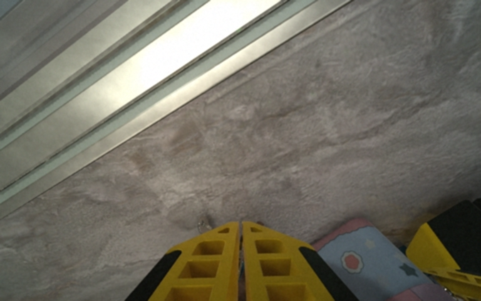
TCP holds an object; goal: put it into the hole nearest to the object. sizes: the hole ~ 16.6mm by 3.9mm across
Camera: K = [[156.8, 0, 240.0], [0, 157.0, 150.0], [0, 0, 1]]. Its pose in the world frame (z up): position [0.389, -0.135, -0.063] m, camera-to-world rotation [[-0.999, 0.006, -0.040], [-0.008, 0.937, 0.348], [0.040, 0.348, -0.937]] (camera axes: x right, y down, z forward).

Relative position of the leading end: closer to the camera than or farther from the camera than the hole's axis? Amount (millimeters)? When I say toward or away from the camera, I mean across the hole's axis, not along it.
Closer, 0.5 mm
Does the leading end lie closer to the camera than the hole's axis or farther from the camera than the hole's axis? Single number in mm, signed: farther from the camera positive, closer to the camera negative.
-0.5
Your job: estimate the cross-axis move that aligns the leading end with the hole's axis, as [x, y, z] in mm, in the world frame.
[0.6, 0.0, -0.6]
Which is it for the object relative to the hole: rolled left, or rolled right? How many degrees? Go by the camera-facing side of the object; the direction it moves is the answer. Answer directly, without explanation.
Right, 10 degrees
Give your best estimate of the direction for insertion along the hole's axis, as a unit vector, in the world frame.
[0.07, 1.00, 0.00]
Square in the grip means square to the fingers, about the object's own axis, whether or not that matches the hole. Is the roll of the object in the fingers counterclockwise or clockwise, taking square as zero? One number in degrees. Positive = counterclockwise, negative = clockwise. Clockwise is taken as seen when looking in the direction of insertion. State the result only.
-14
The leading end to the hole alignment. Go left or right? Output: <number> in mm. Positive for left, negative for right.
0.7
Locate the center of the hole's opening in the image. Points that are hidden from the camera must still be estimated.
x=237, y=275
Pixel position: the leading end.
x=238, y=273
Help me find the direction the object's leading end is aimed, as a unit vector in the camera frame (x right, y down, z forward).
[-0.07, 0.94, 0.33]
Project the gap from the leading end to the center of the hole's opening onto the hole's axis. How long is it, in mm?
2.9 mm
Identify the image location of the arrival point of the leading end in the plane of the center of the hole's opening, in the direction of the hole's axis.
x=238, y=276
